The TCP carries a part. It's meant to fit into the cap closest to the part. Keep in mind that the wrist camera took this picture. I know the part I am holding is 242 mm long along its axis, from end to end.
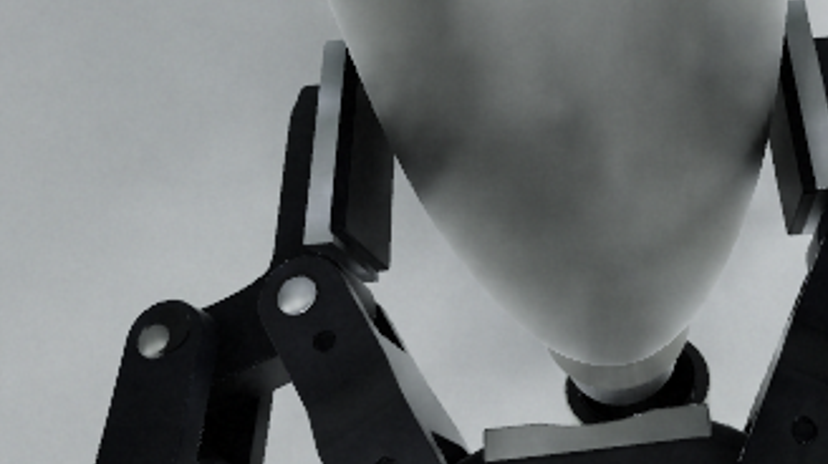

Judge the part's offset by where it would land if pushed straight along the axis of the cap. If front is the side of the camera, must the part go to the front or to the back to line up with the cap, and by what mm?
To the front, 2.2 mm.

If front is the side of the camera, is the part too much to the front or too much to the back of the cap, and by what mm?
Too much to the back, 2.2 mm.

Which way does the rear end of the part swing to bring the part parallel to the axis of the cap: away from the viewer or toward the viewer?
Away

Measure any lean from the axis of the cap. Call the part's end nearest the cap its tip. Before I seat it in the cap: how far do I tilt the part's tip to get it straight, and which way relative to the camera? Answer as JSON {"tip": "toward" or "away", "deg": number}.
{"tip": "toward", "deg": 20}

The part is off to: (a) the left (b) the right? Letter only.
a

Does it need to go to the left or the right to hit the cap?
right

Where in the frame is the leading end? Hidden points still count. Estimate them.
(620,349)

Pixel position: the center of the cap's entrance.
(636,376)

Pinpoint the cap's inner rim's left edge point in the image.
(578,383)

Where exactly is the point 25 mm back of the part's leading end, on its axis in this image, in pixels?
(614,308)

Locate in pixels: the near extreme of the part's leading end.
(627,404)

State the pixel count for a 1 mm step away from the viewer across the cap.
2.6

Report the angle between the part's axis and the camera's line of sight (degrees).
25°

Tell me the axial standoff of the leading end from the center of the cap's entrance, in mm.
8.9 mm

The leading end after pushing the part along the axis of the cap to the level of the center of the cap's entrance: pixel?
(623,371)

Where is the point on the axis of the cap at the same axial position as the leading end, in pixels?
(634,353)
